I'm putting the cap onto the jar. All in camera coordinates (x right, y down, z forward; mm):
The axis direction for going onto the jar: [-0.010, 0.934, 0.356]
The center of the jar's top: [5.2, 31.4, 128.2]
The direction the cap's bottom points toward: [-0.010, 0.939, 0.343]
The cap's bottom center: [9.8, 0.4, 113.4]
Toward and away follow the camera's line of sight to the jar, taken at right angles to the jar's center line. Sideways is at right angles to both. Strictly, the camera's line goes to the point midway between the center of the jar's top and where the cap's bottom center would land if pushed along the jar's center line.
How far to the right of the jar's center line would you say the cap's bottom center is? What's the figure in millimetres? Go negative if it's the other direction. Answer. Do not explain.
4
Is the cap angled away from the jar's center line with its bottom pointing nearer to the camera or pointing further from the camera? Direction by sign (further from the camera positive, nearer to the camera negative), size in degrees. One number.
-0.8
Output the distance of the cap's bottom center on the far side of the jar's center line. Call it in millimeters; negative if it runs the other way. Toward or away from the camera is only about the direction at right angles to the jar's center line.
-2
